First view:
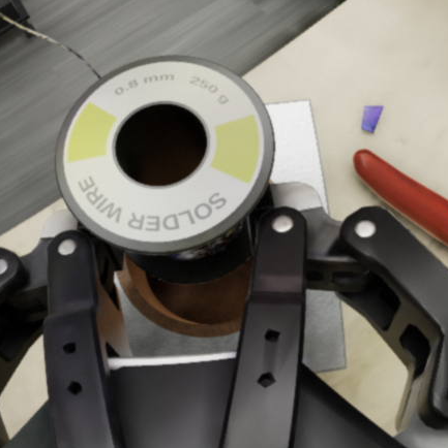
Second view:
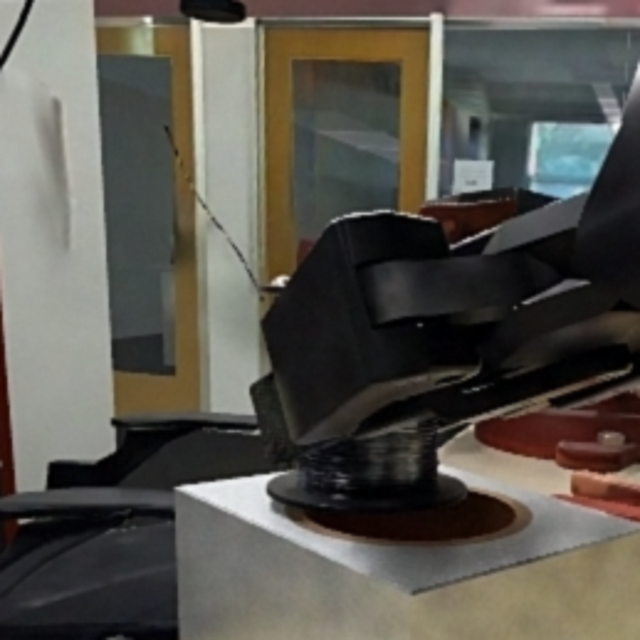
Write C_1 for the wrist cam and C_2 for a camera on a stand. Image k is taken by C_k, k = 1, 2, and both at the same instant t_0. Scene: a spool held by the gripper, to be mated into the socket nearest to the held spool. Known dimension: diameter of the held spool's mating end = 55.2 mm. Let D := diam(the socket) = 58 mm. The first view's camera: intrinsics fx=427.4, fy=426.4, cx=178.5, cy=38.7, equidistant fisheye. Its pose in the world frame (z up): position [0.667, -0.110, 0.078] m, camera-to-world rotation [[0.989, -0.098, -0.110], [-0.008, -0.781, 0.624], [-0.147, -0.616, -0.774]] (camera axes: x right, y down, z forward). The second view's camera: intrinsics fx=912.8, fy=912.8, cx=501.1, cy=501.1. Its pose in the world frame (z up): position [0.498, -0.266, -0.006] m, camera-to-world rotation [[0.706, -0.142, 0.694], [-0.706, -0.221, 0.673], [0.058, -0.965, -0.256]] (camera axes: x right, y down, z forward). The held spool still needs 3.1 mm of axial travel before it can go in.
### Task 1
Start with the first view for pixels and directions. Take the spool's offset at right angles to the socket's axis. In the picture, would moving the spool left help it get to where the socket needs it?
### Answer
No

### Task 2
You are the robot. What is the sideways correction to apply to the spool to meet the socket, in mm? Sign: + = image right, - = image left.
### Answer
+5.1 mm

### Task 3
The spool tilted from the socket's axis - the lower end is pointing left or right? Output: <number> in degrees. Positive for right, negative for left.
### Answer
0

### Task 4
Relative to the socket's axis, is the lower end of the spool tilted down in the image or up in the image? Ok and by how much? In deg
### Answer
Down, 2°

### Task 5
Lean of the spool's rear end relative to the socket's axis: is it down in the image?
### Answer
No

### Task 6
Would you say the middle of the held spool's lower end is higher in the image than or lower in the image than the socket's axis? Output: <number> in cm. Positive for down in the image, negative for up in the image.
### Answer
-1.26
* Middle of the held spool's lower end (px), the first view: (190, 209)
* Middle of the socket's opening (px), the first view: (206, 244)
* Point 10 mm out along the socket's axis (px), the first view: (203, 239)
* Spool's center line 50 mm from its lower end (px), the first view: (167, 151)
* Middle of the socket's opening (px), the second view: (410, 509)
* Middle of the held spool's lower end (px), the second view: (368, 491)
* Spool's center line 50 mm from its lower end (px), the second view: (369, 307)
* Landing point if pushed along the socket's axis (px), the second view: (367, 501)
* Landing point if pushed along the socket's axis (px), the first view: (191, 211)

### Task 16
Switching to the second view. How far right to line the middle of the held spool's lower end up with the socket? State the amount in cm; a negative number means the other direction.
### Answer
1.18

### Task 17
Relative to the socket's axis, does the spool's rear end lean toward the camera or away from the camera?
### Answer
Away

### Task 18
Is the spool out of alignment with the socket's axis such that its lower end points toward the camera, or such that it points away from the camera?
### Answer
Toward
